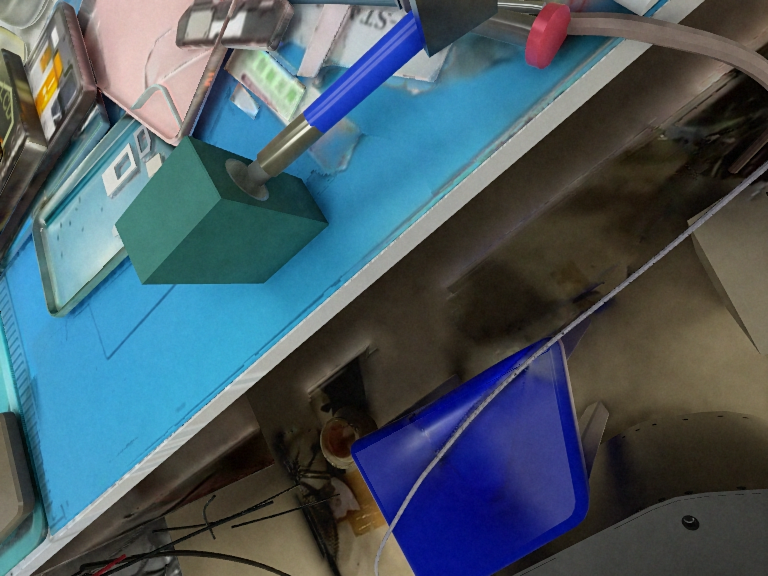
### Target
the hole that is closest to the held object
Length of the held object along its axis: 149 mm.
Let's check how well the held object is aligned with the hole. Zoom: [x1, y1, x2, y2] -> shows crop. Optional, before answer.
[200, 80, 330, 210]
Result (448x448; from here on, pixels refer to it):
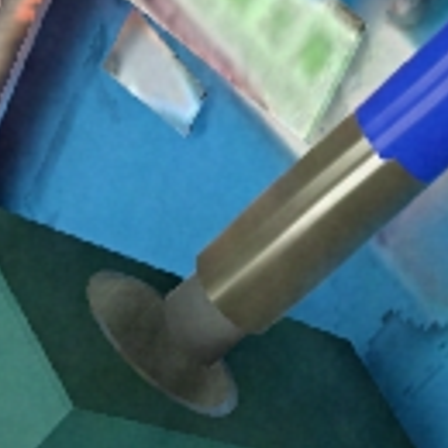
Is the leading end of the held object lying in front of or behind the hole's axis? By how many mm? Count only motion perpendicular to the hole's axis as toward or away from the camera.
behind, 2.1 mm
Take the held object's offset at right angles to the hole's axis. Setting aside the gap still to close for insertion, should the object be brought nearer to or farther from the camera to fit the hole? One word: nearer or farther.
nearer
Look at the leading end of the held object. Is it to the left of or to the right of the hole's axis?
right
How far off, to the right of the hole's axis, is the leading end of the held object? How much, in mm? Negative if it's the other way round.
0.8
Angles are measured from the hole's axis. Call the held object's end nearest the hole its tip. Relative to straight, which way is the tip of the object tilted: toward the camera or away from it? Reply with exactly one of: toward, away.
away
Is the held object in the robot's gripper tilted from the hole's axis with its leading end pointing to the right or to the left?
left
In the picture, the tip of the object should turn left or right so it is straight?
right
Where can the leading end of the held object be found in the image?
[190, 330]
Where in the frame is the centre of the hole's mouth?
[165, 343]
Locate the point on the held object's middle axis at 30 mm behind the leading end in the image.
[417, 125]
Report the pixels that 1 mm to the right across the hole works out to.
11.6
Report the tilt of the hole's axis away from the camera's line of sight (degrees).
65°
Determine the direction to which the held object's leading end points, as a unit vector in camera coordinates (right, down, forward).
[-0.78, 0.47, 0.40]
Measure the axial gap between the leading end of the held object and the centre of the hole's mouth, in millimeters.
1.8 mm
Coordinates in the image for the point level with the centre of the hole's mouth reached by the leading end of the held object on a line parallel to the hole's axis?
[178, 343]
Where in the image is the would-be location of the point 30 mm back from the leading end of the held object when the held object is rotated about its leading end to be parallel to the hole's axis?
[405, 100]
